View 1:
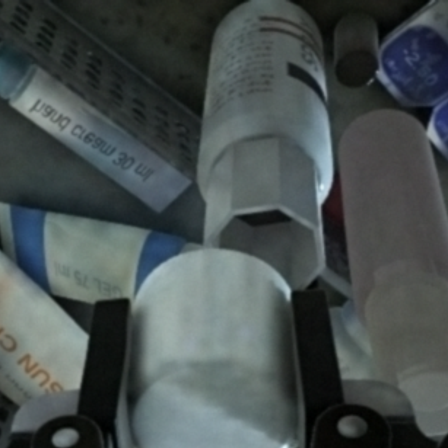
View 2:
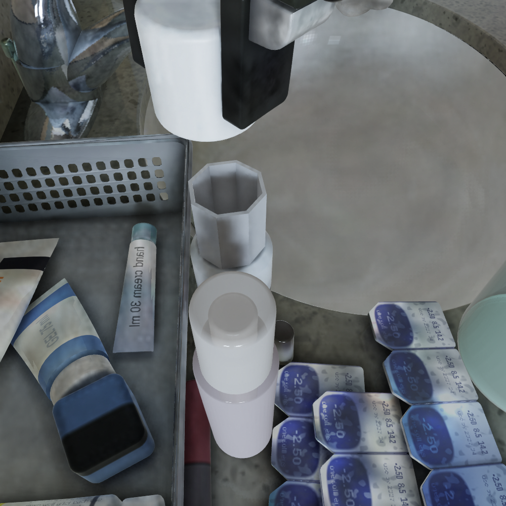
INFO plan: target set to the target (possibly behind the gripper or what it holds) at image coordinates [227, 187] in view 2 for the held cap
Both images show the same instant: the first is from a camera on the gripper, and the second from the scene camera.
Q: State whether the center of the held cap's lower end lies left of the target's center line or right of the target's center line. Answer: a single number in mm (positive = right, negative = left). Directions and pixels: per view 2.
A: -3.9
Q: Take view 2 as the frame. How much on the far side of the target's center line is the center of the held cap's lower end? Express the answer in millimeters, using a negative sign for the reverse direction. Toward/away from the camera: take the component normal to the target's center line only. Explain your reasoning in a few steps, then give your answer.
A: View 2: leading end at (208, 108), target at (227, 187)
View 1: leading end at (214, 310), target at (264, 255)
Let g be the gap along the axis, d the offset away from view 2's camera, and s the offset to the right in view 2
s ≈ -3.9 mm
In view 2 it looks 25.6 mm out along the axis: 0.69 g + 0.72 d + 0.01 s = 25.6
In view 1 it looks 11.7 mm out along the axis: 0.57 g - 0.53 d - 0.63 s = 11.7
Solving: g = 26.1 mm, d = 10.6 mm
Final answer: +10.6
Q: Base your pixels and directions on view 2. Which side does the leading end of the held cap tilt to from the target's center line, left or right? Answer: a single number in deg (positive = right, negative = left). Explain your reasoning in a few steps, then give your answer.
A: Leading end at (208, 108)
30 mm back along its center line: (199, 16)
If it were straight, that would be at (199, 14)
The difference has a component of 0.2 px right
At about 3.73 px/mm, that's 0.2 / 3.73 = 0.1 mm
Its rear end leans asin(0.1 / 30) = 0° that way
Final answer: 0
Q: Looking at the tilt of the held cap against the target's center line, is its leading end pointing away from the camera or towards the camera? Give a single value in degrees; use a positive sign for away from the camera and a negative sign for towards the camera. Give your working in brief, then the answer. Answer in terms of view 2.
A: If it were straight, the held cap would be seen about 53° from end-on
It's seen about 52° from end-on
Its rear end leans 53 - 52 = 1° towards the camera, so its leading end points away from the camera
Final answer: +1
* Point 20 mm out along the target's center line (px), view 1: (264, 307)
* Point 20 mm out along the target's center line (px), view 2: (224, 144)
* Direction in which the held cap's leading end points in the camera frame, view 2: [0.00, 0.56, 0.83]
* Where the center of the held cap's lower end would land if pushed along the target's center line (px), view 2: (214, 167)
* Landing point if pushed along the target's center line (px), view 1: (218, 242)
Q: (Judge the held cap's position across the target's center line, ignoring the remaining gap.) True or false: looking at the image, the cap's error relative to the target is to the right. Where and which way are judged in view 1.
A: False
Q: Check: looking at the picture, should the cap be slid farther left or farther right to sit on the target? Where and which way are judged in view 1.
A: Farther right
